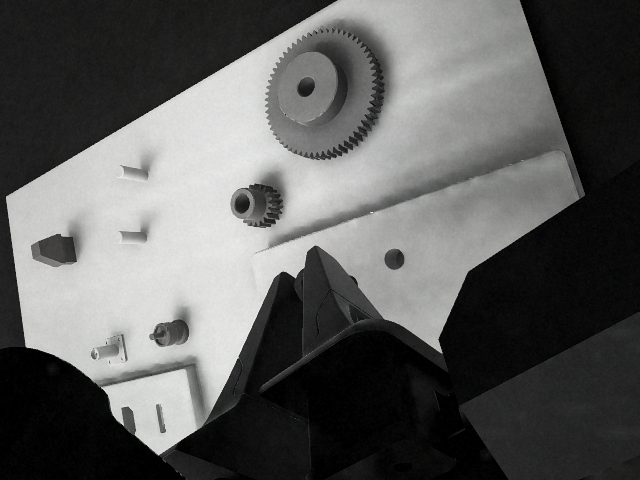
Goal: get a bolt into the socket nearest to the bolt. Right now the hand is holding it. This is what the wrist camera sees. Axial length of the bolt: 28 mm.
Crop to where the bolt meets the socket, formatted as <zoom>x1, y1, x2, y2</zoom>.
<zoom>300, 220, 420, 340</zoom>
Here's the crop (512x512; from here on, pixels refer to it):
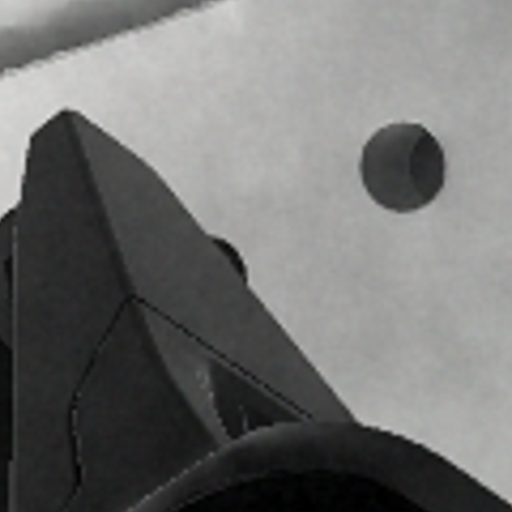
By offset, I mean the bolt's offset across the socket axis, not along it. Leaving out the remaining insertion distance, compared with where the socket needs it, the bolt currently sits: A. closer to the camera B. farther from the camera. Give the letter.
B
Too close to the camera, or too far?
Too far.
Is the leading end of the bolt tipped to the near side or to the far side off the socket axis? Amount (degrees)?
Hard to tell from this view: somewhere between 7° to the near side and 28° to the far side. A closer look or another angle would help.
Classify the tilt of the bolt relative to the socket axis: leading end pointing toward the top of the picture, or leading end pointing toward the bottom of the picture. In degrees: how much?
Can't tell exactly from this view: probably between 11° up and 24° down. I'd look again from closer, or from another side.
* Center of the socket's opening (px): [402, 166]
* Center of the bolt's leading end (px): [207, 279]
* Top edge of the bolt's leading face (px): [205, 233]
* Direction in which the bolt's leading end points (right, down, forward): [0.50, 0.09, 0.86]
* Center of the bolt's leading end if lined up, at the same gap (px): [264, 167]
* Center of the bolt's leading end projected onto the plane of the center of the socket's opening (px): [350, 263]
